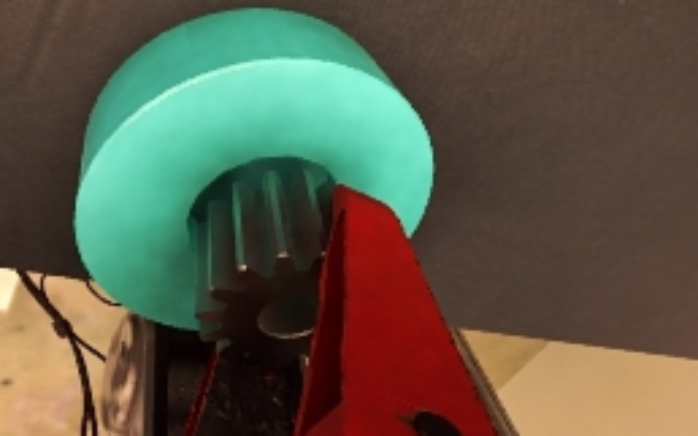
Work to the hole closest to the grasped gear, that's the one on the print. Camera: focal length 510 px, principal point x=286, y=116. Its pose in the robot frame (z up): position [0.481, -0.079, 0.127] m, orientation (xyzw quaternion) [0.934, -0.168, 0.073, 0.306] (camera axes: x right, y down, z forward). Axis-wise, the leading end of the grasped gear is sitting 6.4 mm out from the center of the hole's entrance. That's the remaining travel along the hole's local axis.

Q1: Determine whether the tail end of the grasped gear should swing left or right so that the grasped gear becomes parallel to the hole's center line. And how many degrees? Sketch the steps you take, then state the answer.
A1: Leading end at x=279, y=229
20 mm back along its center line: x=290, y=296
If it were straight, that would be at x=299, y=293
The difference has a component of 10.1 px left
At about 4.39 px/mm, that's 10.1 / 4.39 = 2.3 mm
Its tail end leans asin(2.3 / 20) = 7° that way, so its leading end points right
=> right, 7°

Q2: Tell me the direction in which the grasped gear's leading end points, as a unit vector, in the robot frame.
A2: [0.12, -0.01, -0.99]

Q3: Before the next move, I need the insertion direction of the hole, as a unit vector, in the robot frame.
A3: [0.00, 0.00, -1.00]

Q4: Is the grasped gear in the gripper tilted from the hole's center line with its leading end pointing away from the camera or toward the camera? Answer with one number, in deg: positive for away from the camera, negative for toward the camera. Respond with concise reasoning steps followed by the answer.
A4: Leading end at x=279, y=229
20 mm back along its center line: x=290, y=296
If it were straight, that would be at x=299, y=293
The difference has a component of 0.2 px away from the camera
At about 2.65 px/mm, that's 0.2 / 2.65 = 0.1 mm
Its tail end leans asin(0.1 / 20) = 0° that way
=> 0

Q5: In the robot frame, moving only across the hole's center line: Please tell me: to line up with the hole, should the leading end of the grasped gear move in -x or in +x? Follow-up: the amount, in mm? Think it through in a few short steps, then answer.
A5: Move right ≈ -2.3 mm, along [1.00, -0.09, 0.00]
Move away from the camera ≈ 2.1 mm, along [-0.09, -1.00, 0.00]
x: -2.3 × 1.0 + 2.1 × -0.09 = -2.5 mm
=> -x, 2.5 mm

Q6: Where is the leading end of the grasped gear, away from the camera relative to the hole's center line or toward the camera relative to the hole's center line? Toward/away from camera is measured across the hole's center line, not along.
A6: toward
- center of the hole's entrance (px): x=267, y=220
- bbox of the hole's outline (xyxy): [185, 156, 345, 275]
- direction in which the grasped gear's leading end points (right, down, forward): [-0.13, -0.58, 0.81]
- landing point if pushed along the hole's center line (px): x=274, y=212
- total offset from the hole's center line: 3.1 mm
